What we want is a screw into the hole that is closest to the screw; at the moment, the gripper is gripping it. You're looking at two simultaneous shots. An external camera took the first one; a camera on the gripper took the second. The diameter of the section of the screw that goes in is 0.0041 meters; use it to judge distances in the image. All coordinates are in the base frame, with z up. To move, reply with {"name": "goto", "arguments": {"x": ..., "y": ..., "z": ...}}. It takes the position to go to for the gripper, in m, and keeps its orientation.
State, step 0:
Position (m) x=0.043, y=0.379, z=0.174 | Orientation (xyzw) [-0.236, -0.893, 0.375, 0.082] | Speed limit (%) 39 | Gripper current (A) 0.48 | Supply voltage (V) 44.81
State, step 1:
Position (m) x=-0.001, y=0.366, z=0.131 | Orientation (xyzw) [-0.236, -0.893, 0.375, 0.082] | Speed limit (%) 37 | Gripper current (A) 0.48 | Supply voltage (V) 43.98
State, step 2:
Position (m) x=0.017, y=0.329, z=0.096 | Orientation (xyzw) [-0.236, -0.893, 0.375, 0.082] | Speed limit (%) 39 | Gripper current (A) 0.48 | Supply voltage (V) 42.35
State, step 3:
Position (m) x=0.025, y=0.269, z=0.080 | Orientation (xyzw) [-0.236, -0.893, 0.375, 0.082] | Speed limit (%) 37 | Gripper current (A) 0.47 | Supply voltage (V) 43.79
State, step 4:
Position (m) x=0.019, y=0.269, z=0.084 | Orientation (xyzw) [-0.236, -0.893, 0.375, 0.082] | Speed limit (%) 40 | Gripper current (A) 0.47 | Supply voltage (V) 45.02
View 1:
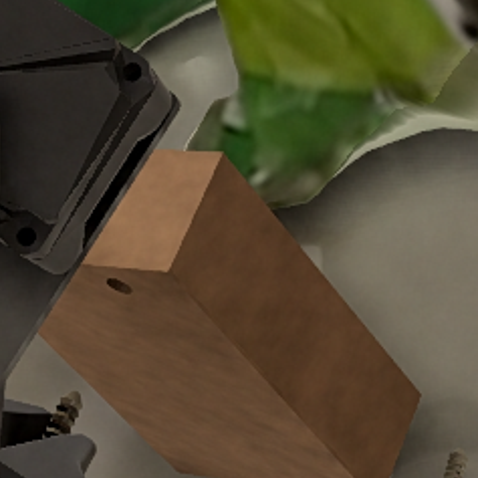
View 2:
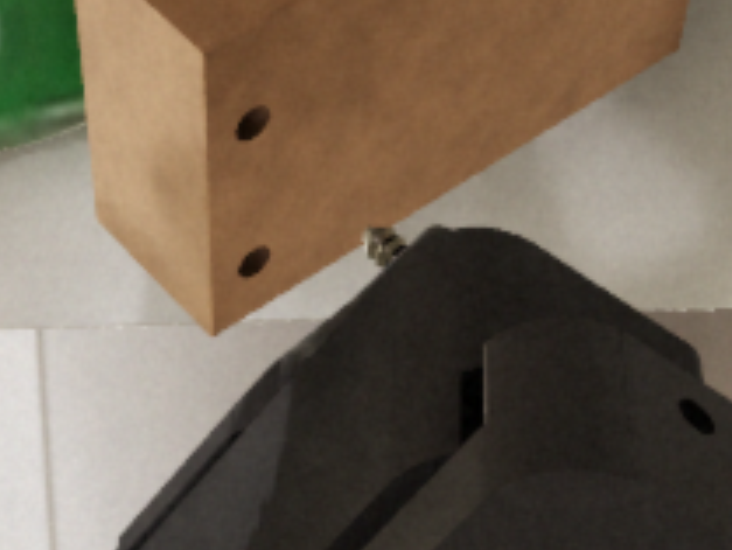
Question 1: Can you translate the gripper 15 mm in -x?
{"name": "goto", "arguments": {"x": 0.004, "y": 0.269, "z": 0.084}}
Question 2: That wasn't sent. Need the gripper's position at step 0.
x=0.043, y=0.379, z=0.174
